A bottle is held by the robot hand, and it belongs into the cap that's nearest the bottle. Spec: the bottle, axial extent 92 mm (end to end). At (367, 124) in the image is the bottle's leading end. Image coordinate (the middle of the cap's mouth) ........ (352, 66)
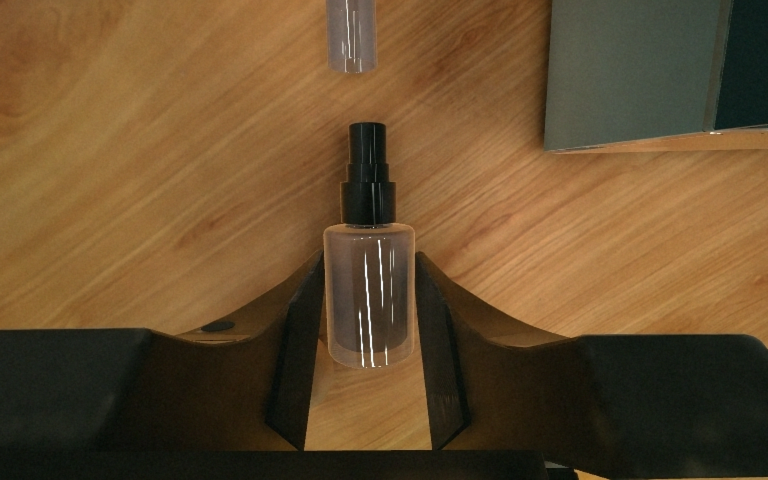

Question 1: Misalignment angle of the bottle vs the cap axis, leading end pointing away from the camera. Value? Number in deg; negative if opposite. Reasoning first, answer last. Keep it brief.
If it were straight, the bottle would be seen about 83° from end-on
It's seen about 81° from end-on
Its back end leans 83 - 81 = 2° nearer to the camera, so its leading end points further from the camera
Answer: +2
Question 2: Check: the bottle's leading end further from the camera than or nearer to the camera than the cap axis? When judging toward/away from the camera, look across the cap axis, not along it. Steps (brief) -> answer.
Leading end at (367, 124), cap at (352, 66)
Gap along the axis ≈ 22.9 mm
Pushed straight in, it lands at (365, 60)
Its miss has a component of 5.9 px nearer to the camera
Scale that way ≈ 0.81 px/mm
Offset = 5.9 / 0.81 = 7.3 mm
Answer: Nearer
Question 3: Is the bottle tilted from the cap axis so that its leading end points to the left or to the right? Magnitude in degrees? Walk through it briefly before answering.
Leading end at (367, 124)
50 mm back along its center line: (369, 251)
If it were straight, that would be at (370, 251)
The difference has a component of 1.3 px to the left
At about 2.43 px/mm, that's 1.3 / 2.43 = 0.5 mm
Its back end leans asin(0.5 / 50) = 1° that way, so its leading end points to the right
Answer: 1° right
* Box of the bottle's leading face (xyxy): [348, 121, 386, 127]
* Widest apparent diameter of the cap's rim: 45 px
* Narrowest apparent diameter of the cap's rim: 14 px
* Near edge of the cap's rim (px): (352, 59)
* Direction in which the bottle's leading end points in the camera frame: [-0.01, -0.99, -0.17]
